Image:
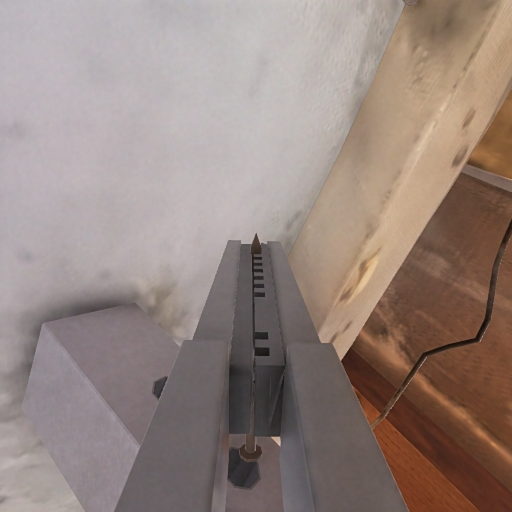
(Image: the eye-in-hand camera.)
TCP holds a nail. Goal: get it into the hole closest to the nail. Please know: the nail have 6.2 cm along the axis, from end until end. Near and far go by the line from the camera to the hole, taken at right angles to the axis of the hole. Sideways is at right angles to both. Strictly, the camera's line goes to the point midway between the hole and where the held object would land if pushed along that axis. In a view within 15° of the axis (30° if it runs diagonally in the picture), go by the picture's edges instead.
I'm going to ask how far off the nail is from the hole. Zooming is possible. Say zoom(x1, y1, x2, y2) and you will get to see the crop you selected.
zoom(160, 332, 340, 512)
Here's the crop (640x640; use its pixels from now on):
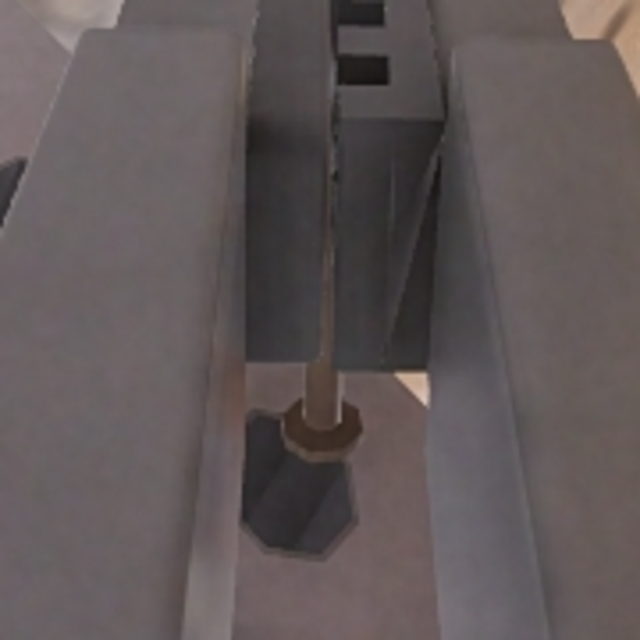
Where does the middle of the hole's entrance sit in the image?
(287, 481)
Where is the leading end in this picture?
(322, 432)
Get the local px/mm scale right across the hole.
13.1
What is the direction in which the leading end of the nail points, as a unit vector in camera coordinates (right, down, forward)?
[-0.03, 0.99, 0.17]
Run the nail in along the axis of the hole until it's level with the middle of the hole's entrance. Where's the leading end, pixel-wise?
(291, 482)
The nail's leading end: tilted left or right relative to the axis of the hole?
right
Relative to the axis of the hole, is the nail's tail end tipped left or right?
left
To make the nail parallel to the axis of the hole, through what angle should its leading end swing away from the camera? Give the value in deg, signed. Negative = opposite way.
2
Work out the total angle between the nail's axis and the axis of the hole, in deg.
25°
